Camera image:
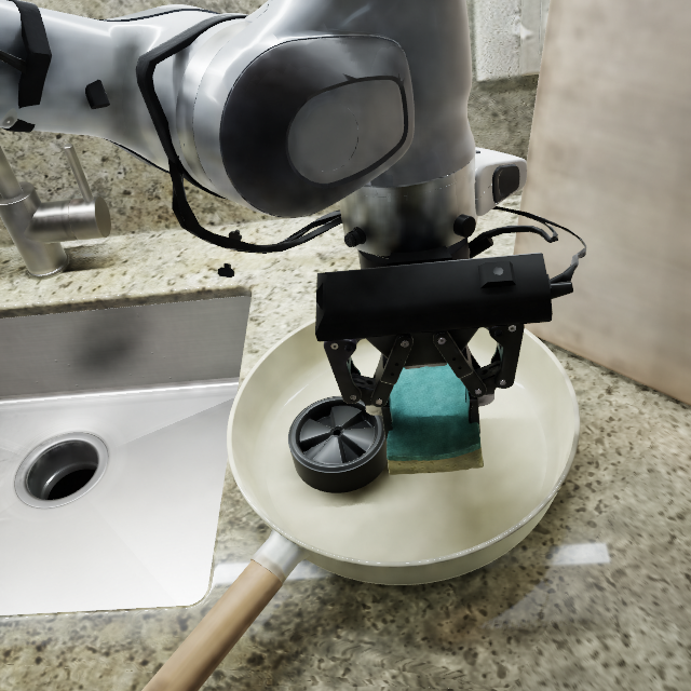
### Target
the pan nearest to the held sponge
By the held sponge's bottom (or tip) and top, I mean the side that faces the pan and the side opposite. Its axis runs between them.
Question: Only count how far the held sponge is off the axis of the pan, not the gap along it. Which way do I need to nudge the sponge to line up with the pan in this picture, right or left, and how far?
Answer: Left, 25.8 mm

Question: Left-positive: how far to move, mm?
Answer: 25.8 mm

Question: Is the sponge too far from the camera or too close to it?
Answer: Too close to the camera, by 11.8 mm.
